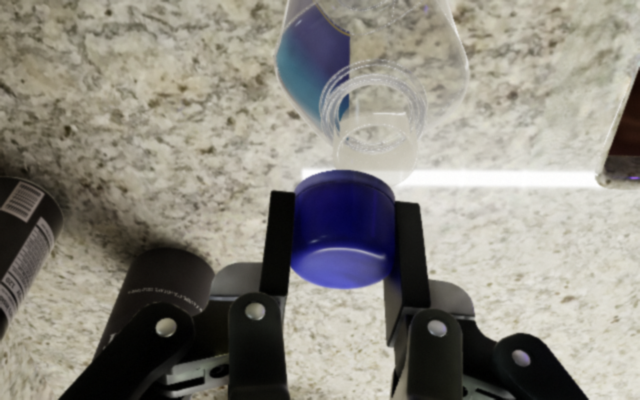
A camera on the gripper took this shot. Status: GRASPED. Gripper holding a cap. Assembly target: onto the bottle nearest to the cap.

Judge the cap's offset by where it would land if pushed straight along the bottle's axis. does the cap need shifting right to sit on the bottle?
yes

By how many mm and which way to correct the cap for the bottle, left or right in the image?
9.6 mm right

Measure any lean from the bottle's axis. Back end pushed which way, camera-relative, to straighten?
Toward the camera.

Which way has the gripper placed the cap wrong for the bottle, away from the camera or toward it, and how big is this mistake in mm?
Away from the camera, 11.2 mm.

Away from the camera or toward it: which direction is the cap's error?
Away from the camera.
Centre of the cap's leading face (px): (343, 200)
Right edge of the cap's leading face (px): (395, 200)
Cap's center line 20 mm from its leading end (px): (341, 259)
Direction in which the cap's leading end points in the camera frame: [0.05, -0.82, 0.57]
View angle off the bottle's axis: 36°
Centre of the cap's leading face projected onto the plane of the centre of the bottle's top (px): (343, 186)
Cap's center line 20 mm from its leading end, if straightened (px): (342, 248)
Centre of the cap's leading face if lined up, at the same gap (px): (376, 170)
